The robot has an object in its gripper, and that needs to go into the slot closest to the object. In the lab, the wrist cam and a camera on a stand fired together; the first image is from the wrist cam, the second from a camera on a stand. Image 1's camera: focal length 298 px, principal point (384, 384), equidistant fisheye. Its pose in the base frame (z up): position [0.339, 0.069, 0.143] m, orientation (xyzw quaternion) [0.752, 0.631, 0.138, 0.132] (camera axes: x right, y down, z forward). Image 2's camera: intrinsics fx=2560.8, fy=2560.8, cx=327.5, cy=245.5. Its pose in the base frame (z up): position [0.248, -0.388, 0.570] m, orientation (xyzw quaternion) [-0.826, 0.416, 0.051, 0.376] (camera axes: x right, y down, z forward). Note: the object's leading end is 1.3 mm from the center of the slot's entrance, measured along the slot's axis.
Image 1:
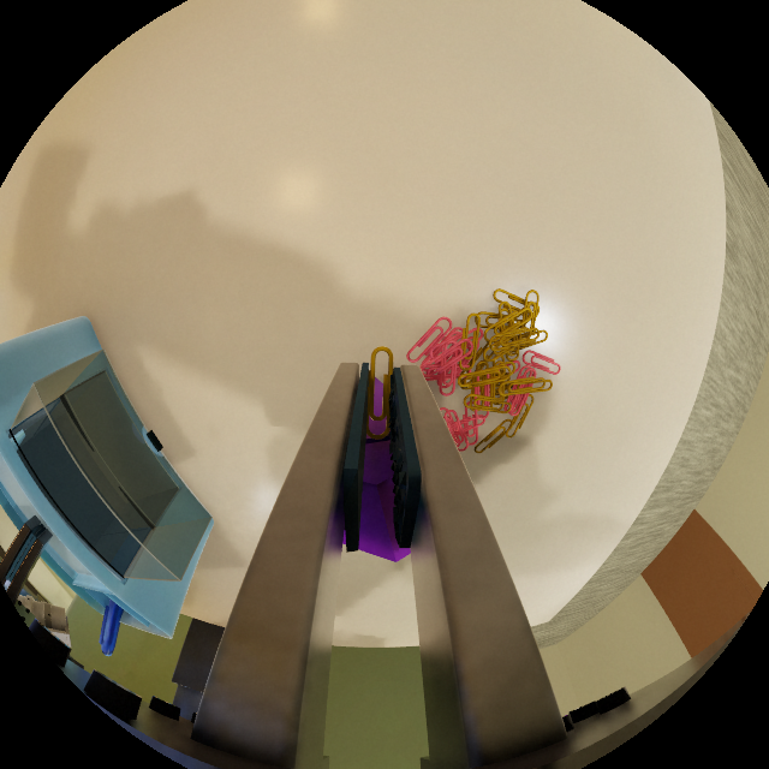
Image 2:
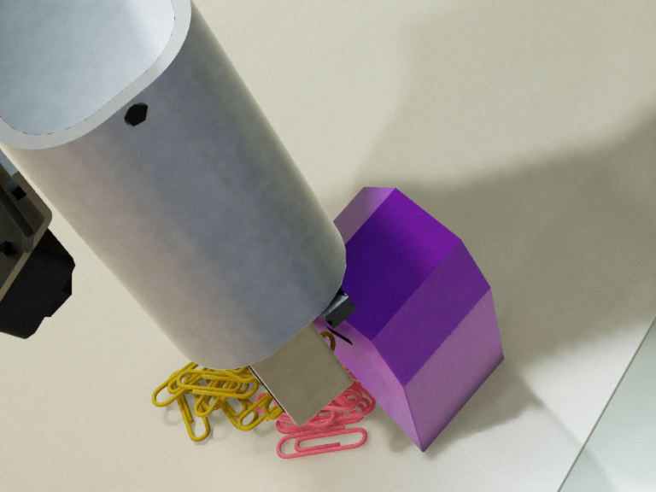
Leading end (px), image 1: (376, 439)
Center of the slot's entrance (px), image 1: (375, 439)
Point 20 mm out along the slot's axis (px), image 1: (363, 383)
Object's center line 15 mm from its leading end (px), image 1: (378, 392)
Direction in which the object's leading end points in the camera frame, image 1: [-0.04, 1.00, 0.03]
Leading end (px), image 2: (332, 334)
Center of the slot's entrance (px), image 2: (339, 335)
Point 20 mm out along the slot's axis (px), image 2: (291, 390)
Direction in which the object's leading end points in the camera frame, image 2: [0.59, -0.79, -0.17]
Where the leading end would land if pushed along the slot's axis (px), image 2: (335, 330)
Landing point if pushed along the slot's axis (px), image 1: (377, 442)
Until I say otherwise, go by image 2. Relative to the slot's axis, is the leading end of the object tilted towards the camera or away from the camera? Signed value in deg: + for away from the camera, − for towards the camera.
-23
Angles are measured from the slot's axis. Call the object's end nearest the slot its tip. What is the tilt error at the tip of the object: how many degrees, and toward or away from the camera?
23° toward the camera
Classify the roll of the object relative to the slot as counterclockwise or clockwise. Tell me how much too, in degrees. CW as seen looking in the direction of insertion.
1° clockwise
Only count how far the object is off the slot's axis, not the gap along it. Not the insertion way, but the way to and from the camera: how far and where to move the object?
1.0 mm farther from the camera
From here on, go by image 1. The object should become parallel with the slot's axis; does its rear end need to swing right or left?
Left
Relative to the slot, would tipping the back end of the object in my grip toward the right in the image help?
No
